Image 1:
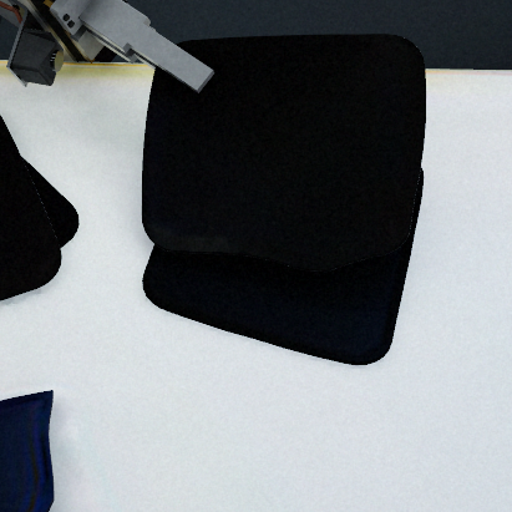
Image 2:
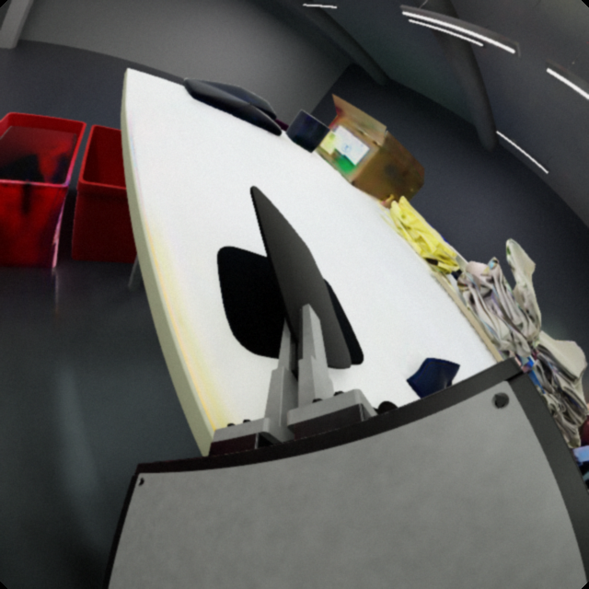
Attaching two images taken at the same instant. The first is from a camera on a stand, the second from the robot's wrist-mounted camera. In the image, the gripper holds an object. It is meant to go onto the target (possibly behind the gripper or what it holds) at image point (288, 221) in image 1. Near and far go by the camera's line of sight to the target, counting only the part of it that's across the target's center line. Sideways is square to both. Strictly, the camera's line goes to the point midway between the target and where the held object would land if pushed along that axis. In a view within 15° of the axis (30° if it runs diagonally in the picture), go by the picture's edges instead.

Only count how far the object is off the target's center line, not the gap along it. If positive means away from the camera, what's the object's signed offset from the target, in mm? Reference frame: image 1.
+18.0 mm
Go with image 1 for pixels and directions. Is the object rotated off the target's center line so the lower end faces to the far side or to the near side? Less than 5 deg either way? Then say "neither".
Far side
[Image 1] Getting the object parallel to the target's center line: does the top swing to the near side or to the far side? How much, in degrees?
24 deg to the far side
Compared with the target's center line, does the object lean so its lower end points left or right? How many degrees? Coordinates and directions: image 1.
10 deg right
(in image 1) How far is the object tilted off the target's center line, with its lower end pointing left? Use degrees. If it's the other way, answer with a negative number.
-10
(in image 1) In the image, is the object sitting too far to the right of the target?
No
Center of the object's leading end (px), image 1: (278, 146)
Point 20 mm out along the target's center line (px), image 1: (291, 195)
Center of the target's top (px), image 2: (294, 304)
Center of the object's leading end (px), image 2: (305, 283)
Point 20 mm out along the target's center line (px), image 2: (307, 288)
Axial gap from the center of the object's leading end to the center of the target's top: 33.0 mm
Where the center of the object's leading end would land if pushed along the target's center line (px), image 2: (281, 310)
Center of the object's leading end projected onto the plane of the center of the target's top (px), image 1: (273, 190)
